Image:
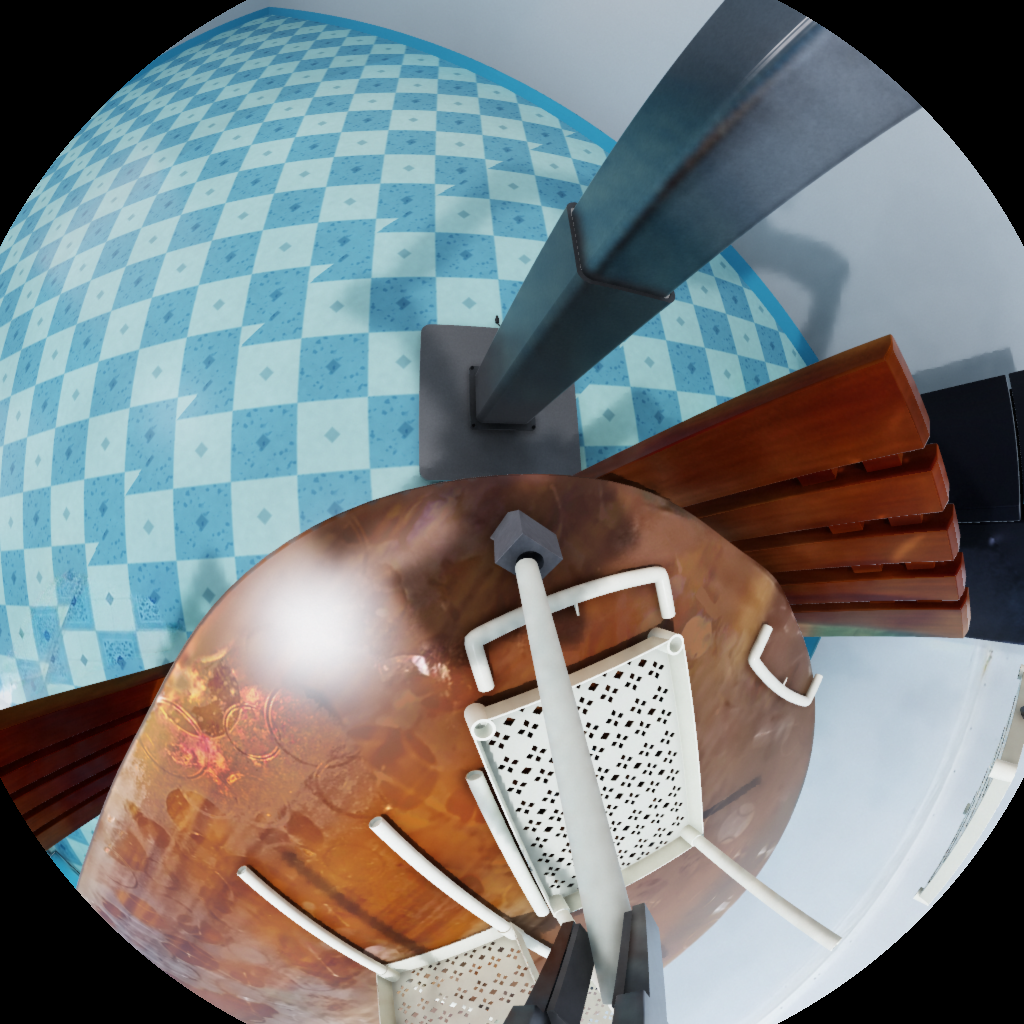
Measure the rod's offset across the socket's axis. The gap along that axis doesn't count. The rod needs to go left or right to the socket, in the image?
Right
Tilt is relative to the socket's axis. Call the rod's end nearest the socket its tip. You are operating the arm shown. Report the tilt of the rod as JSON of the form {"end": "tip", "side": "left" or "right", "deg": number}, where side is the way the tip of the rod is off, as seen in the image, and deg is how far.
{"end": "tip", "side": "left", "deg": 3}
